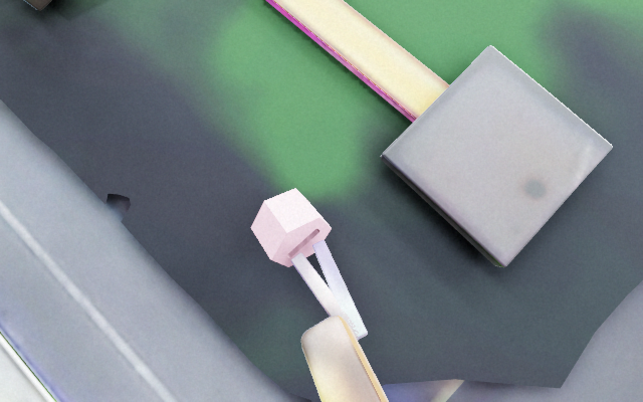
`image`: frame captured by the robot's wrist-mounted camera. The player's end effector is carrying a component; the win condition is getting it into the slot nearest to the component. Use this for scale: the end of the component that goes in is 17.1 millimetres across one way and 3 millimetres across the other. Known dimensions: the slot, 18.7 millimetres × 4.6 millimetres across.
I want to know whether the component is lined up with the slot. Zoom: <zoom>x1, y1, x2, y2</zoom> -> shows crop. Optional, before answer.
<zoom>250, 170, 470, 390</zoom>
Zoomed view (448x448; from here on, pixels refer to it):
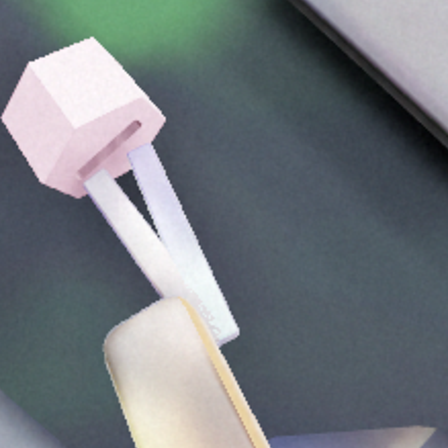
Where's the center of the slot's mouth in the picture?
[108, 150]
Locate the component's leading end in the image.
[116, 161]
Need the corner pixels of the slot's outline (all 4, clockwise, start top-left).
[71, 176], [136, 118], [143, 124], [81, 180]
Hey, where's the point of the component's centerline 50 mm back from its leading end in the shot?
[234, 401]
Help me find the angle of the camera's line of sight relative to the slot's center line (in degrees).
62°
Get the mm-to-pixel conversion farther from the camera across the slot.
2.1
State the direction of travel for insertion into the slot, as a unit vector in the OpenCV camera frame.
[-0.57, -0.62, 0.54]
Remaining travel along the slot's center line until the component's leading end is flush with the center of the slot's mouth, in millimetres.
3.3 mm
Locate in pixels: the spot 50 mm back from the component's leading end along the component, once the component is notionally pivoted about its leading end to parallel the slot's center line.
[277, 377]
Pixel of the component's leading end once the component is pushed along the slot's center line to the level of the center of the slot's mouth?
[108, 150]
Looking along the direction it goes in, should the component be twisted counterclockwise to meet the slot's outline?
Yes.
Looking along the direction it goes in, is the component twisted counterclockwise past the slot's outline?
No.
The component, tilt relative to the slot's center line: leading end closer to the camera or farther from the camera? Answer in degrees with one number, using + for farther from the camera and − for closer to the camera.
9
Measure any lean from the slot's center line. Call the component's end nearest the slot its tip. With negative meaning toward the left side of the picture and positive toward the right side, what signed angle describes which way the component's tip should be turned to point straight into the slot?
-8°
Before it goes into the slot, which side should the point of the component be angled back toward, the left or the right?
It should be angled back toward the left.
